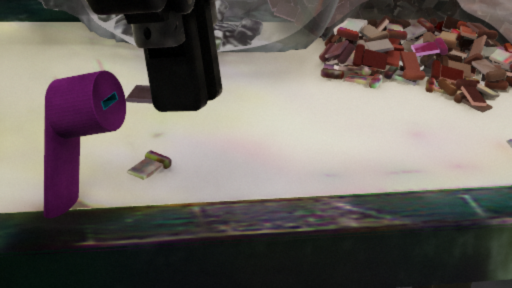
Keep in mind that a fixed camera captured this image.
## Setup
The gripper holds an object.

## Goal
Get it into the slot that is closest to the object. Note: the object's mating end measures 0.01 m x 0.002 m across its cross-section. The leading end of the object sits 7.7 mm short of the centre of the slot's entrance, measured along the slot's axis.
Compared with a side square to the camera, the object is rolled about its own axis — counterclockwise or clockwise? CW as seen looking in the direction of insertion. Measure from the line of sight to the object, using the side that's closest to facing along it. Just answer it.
counterclockwise

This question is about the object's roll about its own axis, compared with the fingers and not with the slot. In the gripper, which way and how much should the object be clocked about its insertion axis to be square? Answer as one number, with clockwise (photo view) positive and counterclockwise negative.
19°

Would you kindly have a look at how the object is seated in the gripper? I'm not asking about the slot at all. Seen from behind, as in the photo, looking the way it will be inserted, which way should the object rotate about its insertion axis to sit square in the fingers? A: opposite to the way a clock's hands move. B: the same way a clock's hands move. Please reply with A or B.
B

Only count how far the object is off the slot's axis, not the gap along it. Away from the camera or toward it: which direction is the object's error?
Away from the camera.

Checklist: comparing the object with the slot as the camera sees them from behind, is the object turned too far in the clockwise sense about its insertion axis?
No

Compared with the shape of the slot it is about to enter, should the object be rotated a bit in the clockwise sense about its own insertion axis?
Yes

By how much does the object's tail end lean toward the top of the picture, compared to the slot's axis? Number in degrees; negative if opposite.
-11

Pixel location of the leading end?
(131, 93)

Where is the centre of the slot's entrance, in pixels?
(109, 100)

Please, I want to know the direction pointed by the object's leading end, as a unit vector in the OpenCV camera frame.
[-0.92, -0.07, 0.38]

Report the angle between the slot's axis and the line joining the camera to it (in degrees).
58 deg

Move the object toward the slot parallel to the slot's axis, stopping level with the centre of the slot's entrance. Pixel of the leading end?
(115, 96)

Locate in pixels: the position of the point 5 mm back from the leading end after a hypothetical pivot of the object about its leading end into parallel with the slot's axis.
(141, 91)
